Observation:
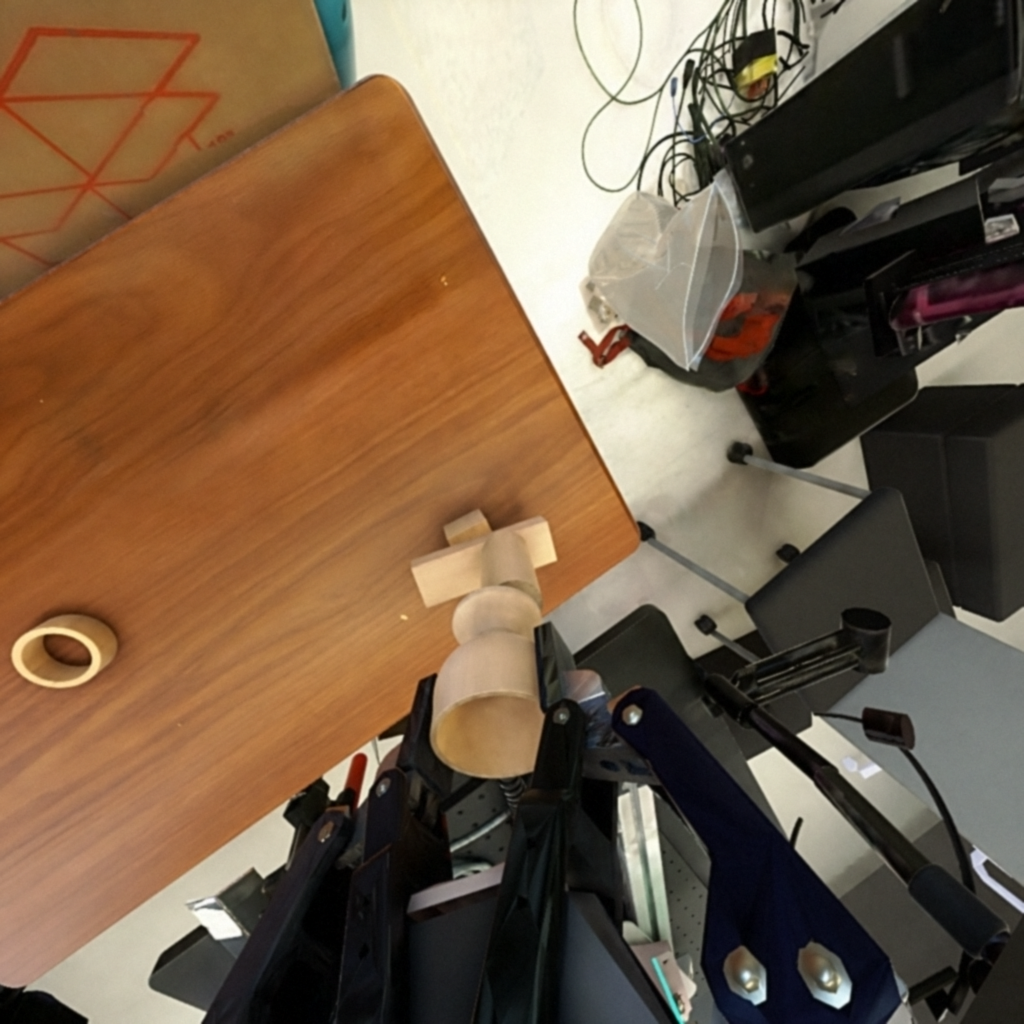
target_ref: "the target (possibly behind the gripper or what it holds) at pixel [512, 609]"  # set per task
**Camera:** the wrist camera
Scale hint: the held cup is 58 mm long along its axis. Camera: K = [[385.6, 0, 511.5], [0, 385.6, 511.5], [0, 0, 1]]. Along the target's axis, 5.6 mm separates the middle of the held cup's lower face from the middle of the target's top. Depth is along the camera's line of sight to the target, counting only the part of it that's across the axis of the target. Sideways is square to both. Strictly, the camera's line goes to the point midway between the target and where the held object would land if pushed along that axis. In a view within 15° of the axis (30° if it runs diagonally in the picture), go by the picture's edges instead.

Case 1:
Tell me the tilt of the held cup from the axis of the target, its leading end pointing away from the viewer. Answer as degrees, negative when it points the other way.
-6
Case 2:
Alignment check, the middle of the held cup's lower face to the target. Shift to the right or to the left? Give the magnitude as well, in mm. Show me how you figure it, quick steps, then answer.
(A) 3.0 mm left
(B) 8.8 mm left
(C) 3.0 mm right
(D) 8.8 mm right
Leading end at [497, 619], target at [512, 609]
Gap along the axis ≈ 5.6 mm
Pushed straight on, it lands at [494, 613]
Its miss has a component of 18.2 px to the left
Scale that way ≈ 2.08 px/mm
Offset = 18.2 / 2.08 = 8.8 mm
Answer: D
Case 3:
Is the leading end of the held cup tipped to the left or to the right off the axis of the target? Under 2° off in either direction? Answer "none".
Right
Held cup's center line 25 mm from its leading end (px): [498, 662]
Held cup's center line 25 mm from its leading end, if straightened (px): [509, 652]
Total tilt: 15°
